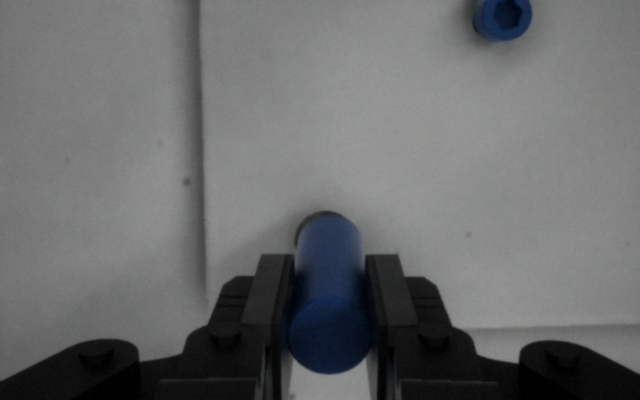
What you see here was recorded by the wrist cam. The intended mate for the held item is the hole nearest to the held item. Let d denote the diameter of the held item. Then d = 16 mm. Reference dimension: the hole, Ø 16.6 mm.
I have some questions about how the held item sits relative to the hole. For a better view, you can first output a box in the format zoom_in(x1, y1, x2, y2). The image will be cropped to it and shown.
zoom_in(220, 160, 460, 400)
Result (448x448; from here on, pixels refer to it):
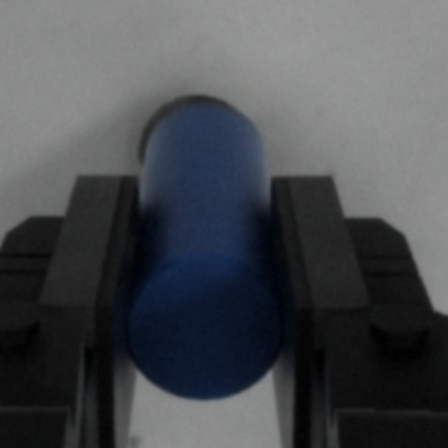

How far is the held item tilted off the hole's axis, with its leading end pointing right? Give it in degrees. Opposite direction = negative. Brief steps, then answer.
Leading end at (205, 157)
50 mm back along its center line: (204, 329)
If it were straight, that would be at (252, 249)
The difference has a component of 46.6 px left
At about 10.13 px/mm, that's 46.6 / 10.13 = 4.6 mm
Its rear end leans asin(4.6 / 50) = 5° that way, so its leading end points right
Final answer: 5

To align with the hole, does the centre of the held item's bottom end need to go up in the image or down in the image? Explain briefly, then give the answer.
Leading end at (205, 157), hole at (197, 153)
Gap along the axis ≈ 14.1 mm
Pushed straight in, it lands at (196, 139)
Its miss has a component of 13.4 px up in the image
Scale that way ≈ 6.88 px/mm
Offset = 13.4 / 6.88 = 1.9 mm
Final answer: Down

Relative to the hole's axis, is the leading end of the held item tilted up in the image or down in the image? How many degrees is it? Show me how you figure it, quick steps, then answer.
Leading end at (205, 157)
50 mm back along its center line: (204, 329)
If it were straight, that would be at (252, 249)
The difference has a component of 81.6 px down in the image
At about 9.92 px/mm, that's 81.6 / 9.92 = 8.2 mm
Its rear end leans asin(8.2 / 50) = 9° that way, so its leading end points up in the image
Final answer: Up, 9 degrees
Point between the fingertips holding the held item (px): (204, 281)
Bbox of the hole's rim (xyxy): [139, 95, 254, 209]
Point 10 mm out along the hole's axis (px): (203, 166)
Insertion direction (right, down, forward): [-0.08, -0.12, 0.99]
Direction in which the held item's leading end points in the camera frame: [0.01, -0.28, 0.96]
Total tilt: 11 degrees
